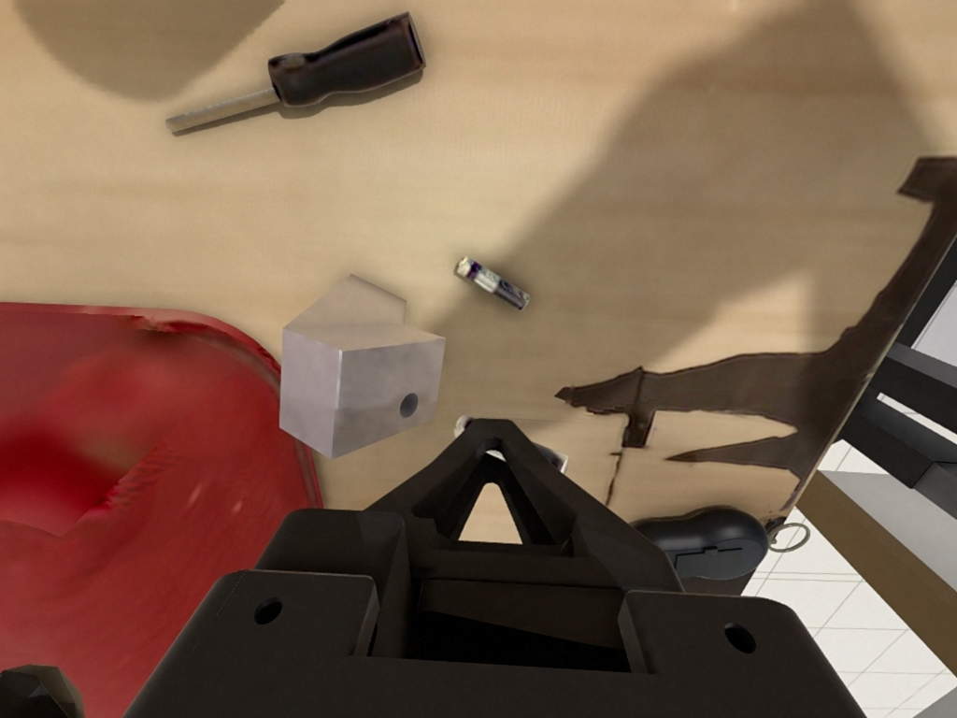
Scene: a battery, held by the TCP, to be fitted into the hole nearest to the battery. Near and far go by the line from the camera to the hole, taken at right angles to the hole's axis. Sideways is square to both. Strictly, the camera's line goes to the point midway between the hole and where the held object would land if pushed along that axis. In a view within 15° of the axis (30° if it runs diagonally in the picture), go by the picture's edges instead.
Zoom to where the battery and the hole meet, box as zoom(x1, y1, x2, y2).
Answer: zoom(360, 360, 480, 480)
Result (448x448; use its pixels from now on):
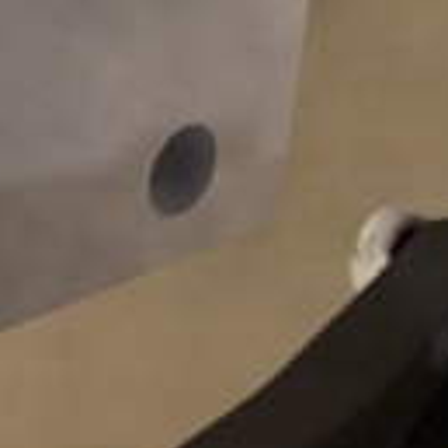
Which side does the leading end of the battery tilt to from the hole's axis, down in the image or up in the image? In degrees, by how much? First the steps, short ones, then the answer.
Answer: Leading end at [369, 244]
10 mm back along its center line: [447, 278]
If it were straight, that would be at [447, 278]
The difference has a component of 0.2 px down in the image
At about 9.88 px/mm, that's 0.2 / 9.88 = 0.0 mm
Its rear end leans asin(0.0 / 10) = 0° that way
Answer: 0°
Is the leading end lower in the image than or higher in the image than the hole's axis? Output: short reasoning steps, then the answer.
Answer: Leading end at [369, 244], hole at [183, 170]
Gap along the axis ≈ 26.8 mm
Pushed straight in, it lands at [185, 164]
Its miss has a component of 6.5 px up in the image
Scale that way ≈ 8.75 px/mm
Offset = 6.5 / 8.75 = 0.7 mm
Answer: Higher
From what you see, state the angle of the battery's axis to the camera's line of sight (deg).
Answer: 62
